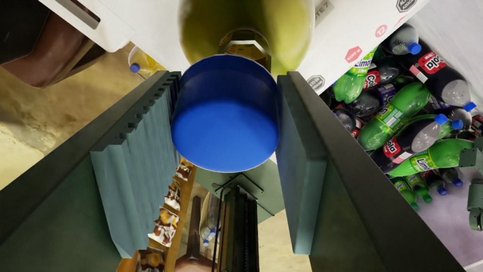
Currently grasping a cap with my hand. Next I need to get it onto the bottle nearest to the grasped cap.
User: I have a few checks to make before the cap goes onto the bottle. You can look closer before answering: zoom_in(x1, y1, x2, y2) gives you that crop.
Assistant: zoom_in(150, 0, 370, 220)
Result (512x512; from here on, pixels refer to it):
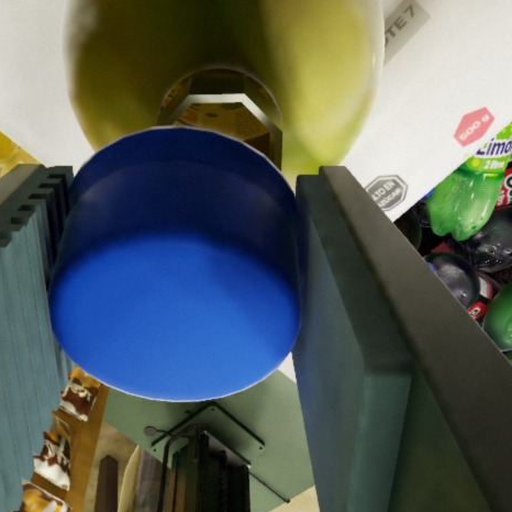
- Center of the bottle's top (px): (216, 160)
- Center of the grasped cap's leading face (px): (182, 231)
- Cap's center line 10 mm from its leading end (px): (178, 282)
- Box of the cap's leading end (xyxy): [64, 126, 299, 311]
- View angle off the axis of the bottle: 19°
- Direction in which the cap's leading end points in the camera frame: [0.02, -0.73, 0.69]
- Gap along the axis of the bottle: 35.7 mm
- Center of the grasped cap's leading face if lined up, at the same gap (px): (213, 249)
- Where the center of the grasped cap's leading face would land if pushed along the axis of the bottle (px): (194, 145)
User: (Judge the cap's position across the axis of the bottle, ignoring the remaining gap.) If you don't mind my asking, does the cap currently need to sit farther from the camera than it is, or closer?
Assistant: farther
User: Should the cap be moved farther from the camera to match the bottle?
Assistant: Yes
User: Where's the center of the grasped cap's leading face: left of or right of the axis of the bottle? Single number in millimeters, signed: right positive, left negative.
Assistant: -4.4
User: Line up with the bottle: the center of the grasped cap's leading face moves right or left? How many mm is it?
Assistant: 4.4 mm right
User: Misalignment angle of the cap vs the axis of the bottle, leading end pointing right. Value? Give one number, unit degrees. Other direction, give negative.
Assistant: -1
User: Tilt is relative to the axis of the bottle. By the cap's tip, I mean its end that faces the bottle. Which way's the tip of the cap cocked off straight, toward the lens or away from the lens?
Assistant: Toward
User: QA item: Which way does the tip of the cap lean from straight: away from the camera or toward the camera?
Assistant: The tip leans 13° toward the camera.
